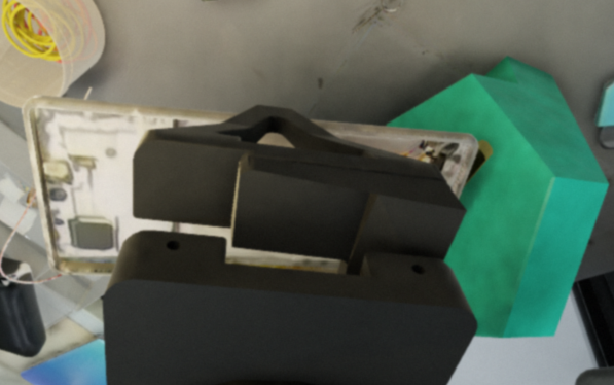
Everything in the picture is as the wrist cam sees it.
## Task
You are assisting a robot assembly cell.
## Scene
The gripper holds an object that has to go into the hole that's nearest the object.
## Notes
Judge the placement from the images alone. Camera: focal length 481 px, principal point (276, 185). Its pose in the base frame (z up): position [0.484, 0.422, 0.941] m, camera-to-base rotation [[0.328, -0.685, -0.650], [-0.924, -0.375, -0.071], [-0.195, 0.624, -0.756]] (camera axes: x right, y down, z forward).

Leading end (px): (449, 214)
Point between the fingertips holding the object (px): (259, 199)
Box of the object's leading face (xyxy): [424, 139, 480, 277]
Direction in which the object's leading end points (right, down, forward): [0.99, 0.06, 0.15]
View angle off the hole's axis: 50.2°
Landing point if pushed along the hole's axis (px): (465, 215)
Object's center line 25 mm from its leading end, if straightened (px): (400, 210)
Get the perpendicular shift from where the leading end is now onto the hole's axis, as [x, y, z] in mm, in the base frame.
[-14.6, 6.2, -14.2]
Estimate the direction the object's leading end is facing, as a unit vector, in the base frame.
[0.18, -0.94, -0.27]
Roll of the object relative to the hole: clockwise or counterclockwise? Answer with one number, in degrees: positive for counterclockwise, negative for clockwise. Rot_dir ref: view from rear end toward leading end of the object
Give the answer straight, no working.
12.7
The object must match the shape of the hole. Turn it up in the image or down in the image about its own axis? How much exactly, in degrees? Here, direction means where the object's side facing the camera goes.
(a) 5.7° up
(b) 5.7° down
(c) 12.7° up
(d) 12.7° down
d
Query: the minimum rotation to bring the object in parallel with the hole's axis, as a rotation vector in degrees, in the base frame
[8, 4, -10]
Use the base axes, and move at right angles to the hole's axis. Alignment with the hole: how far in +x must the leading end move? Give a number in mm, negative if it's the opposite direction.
-14.6
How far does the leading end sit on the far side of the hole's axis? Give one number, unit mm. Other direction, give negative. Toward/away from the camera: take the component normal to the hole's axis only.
-21.3
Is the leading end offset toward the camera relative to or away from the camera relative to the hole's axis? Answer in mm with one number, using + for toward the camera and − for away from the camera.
21.3
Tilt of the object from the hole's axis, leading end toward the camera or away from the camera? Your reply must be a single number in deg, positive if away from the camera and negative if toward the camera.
-12.9
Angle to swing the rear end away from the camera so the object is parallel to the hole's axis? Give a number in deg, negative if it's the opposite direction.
-12.9
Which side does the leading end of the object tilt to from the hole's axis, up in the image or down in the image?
Up
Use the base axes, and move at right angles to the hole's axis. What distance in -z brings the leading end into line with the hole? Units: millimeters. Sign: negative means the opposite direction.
14.2
